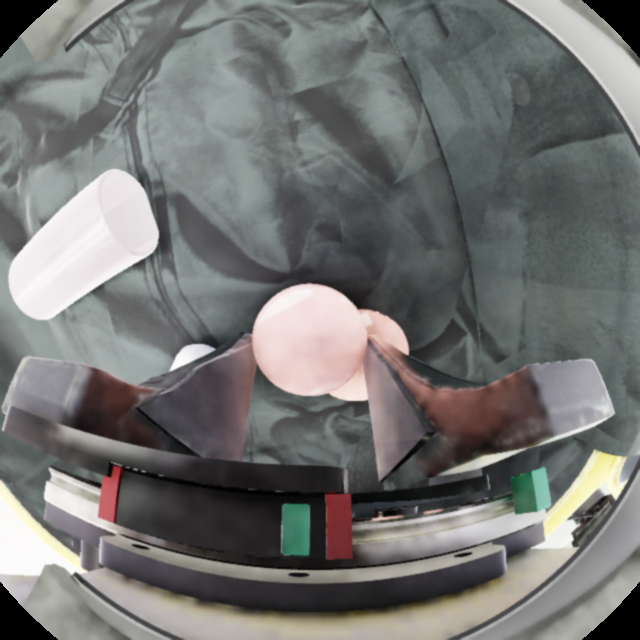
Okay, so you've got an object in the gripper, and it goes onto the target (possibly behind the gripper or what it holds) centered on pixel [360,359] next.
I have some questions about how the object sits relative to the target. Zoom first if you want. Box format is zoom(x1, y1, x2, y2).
zoom(100, 150, 450, 500)
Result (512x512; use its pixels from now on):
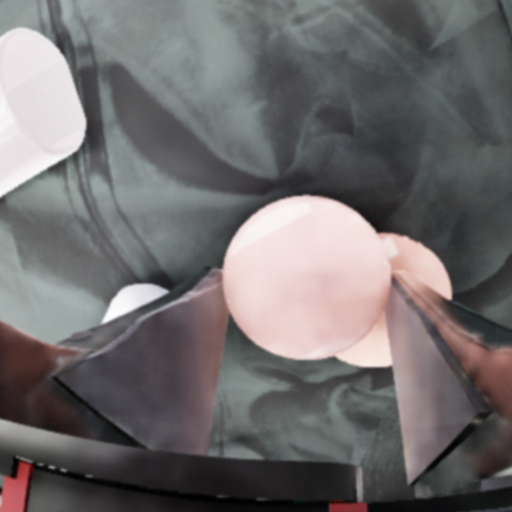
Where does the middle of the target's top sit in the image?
(381, 306)
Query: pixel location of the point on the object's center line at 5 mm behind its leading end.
(306, 281)
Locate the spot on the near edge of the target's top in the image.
(369, 236)
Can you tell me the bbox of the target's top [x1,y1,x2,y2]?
[306, 234, 451, 368]
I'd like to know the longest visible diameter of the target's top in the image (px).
147
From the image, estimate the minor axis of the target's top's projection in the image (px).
130
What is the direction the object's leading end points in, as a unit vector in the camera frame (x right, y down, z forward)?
[-0.04, -0.20, 0.98]
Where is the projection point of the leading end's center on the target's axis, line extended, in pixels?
(384, 316)
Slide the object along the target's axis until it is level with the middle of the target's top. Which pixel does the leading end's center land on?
(306, 269)
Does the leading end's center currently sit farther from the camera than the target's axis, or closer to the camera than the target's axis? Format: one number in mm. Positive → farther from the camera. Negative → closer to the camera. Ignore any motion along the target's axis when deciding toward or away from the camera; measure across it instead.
-21.2
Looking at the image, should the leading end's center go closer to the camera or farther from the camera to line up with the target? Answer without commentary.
farther
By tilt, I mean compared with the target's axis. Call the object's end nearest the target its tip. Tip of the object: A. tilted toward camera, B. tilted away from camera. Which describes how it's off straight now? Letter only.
B
